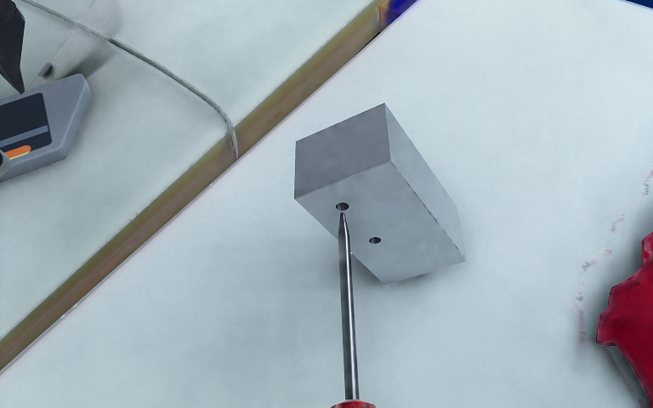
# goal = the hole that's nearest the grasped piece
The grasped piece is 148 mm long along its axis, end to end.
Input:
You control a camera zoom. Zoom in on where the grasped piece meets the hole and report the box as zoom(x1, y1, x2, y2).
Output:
zoom(280, 180, 380, 280)
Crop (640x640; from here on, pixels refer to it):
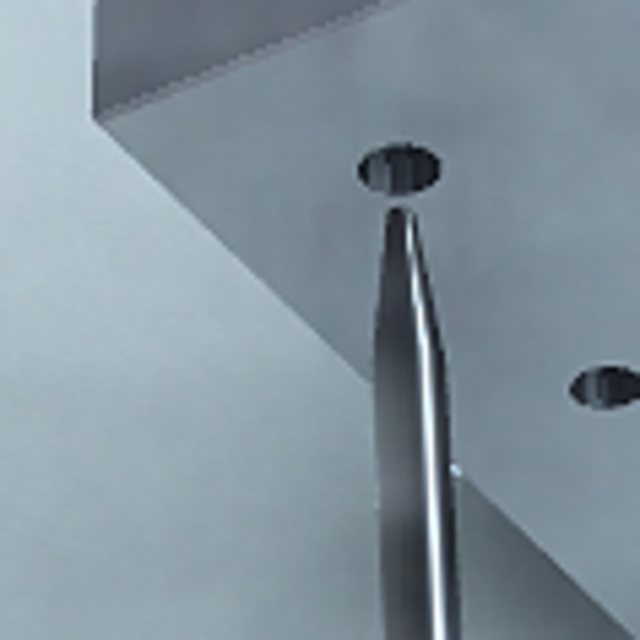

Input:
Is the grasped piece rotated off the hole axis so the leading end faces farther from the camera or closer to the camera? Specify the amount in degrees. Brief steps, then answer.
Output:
If it were straight, the grasped piece would be seen about 53° from end-on
It's seen about 57° from end-on
Its rear end leans 57 - 53 = 4° farther from the camera, so its leading end points closer to the camera
Answer: 4 degrees closer
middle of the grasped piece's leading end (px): x=400, y=214
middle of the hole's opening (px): x=400, y=170
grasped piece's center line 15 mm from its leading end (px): x=411, y=421
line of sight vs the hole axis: 53 degrees
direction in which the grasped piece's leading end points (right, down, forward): [-0.03, -0.83, 0.56]
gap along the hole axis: 3.1 mm
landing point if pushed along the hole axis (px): x=398, y=175
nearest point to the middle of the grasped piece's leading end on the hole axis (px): x=401, y=208
